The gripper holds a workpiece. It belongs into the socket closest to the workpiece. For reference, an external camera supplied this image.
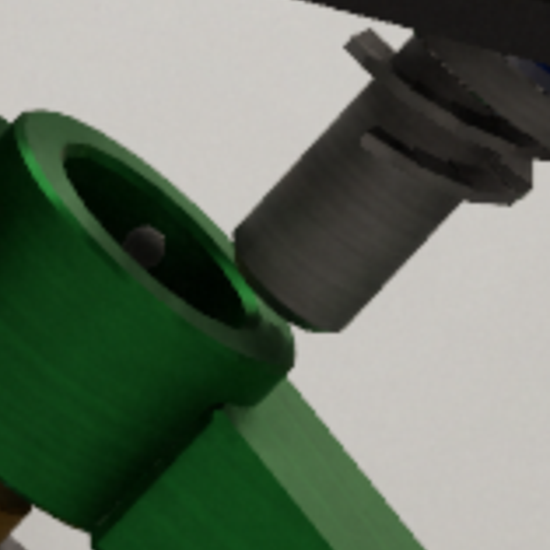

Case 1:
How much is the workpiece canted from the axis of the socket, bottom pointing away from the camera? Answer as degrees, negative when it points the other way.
2
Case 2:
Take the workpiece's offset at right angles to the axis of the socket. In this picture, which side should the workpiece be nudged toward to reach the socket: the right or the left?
It should be nudged toward the left.
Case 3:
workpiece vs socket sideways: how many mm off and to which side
9.9 mm, right
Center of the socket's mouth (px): [160, 236]
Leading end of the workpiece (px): [277, 292]
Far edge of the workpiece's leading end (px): [291, 276]
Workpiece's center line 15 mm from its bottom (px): [398, 160]
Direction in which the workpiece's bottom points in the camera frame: [-0.64, 0.71, 0.28]
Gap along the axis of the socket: 2.9 mm
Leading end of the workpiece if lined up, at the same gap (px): [184, 211]
